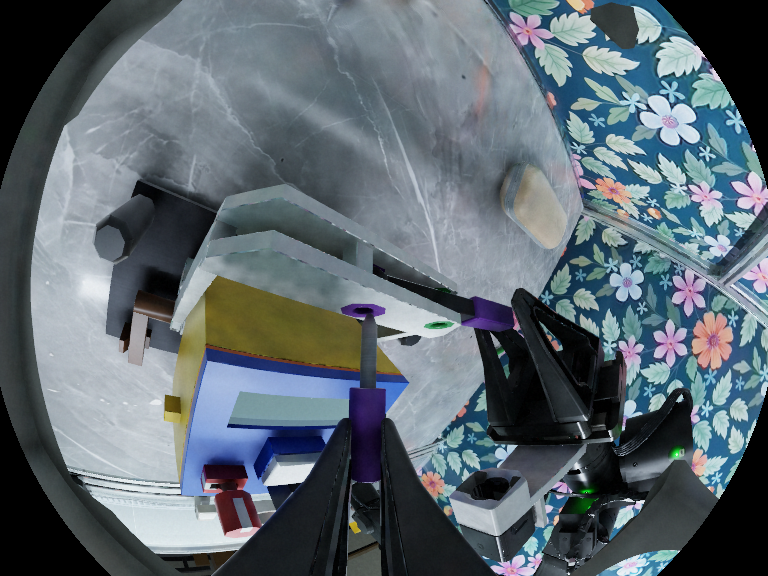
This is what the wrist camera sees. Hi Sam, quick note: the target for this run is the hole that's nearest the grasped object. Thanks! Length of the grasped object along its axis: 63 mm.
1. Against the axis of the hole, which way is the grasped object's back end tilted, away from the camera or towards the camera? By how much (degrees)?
4° away

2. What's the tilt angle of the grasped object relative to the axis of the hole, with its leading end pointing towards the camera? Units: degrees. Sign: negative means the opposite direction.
4

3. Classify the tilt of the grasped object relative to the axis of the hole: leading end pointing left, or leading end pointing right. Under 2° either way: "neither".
neither

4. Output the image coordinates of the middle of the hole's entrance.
x=363, y=311

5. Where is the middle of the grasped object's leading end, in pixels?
x=369, y=313

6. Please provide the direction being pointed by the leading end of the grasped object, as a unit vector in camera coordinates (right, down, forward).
[0.02, -0.94, 0.33]

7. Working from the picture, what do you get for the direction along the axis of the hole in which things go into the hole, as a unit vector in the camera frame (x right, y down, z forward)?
[-0.01, -0.92, 0.39]

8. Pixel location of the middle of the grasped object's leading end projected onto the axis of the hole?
x=363, y=313

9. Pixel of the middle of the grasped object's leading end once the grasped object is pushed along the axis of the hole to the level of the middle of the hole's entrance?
x=369, y=311

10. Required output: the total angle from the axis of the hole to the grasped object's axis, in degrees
4
